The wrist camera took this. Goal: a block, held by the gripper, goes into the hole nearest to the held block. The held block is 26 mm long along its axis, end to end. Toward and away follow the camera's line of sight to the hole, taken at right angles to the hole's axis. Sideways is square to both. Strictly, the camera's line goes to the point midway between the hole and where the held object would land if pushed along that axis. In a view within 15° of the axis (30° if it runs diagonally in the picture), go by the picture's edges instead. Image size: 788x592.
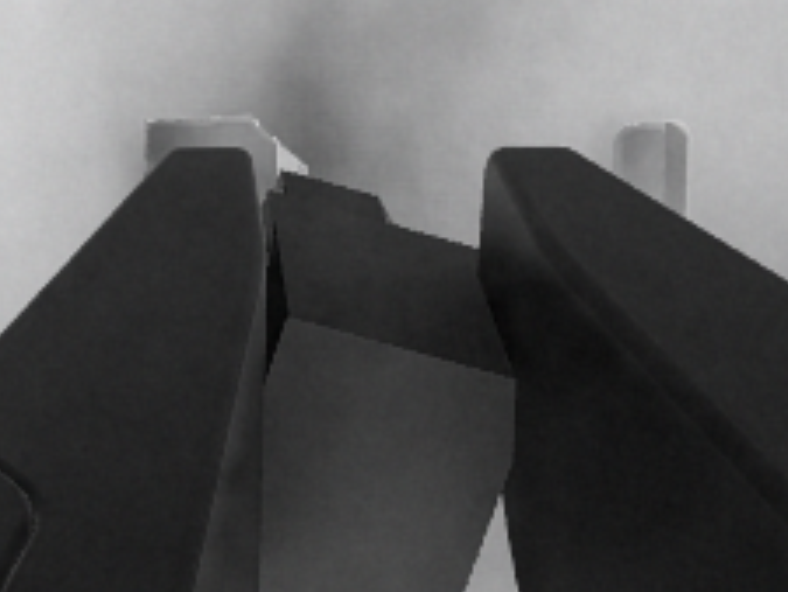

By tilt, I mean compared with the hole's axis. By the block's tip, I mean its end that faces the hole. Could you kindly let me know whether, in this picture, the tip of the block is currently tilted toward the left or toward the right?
The tip is tilted toward the right.

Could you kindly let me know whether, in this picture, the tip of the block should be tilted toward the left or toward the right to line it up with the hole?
The tip should be tilted toward the left.

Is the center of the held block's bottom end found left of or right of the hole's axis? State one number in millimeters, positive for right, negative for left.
+3.0

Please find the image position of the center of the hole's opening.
[222, 258]

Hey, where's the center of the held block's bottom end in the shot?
[303, 315]

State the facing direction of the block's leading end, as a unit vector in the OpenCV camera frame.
[0.01, -0.24, 0.97]

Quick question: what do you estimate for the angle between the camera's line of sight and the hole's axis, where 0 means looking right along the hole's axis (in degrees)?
22.2°

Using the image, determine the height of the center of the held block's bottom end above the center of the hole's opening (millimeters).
10.2 mm

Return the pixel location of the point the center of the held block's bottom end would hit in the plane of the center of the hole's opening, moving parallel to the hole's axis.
[273, 253]

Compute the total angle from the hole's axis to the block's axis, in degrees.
6.8°
